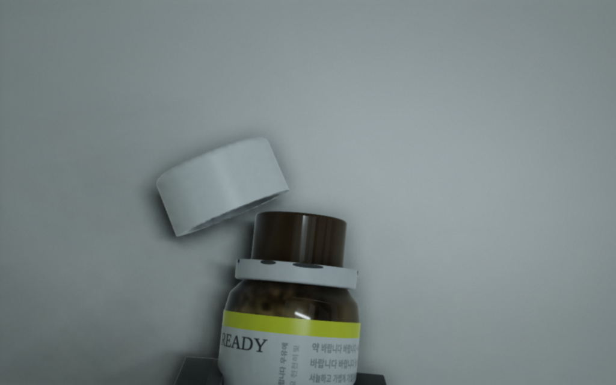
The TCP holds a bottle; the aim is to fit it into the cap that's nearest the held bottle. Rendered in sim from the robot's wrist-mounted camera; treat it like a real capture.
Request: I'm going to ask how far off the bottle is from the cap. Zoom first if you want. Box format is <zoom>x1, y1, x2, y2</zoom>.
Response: <zoom>150, 45, 490, 385</zoom>
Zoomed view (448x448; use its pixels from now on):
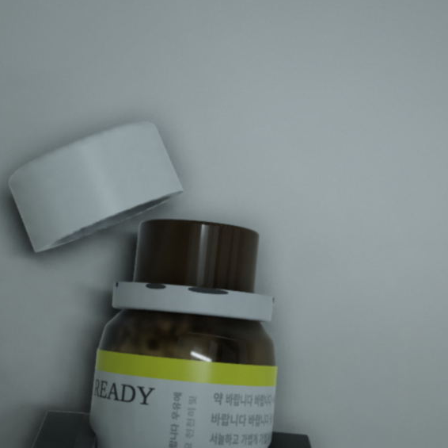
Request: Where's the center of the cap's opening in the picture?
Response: (110, 221)
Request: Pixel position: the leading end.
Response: (199, 227)
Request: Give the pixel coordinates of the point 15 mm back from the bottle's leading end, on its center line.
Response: (189, 338)
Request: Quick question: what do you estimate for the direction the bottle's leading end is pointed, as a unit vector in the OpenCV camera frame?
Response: [0.09, -0.98, 0.15]
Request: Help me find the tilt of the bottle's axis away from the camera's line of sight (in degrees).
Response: 84
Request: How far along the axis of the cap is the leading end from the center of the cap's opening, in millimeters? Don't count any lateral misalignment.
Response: 5 mm
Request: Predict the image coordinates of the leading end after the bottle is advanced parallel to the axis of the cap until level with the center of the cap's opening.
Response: (184, 190)
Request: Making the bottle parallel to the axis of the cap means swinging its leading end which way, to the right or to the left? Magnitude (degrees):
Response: 28 deg left
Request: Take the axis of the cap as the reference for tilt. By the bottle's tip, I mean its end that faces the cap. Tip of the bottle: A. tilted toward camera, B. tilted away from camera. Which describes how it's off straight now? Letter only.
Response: B
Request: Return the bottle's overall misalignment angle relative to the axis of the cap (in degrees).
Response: 28
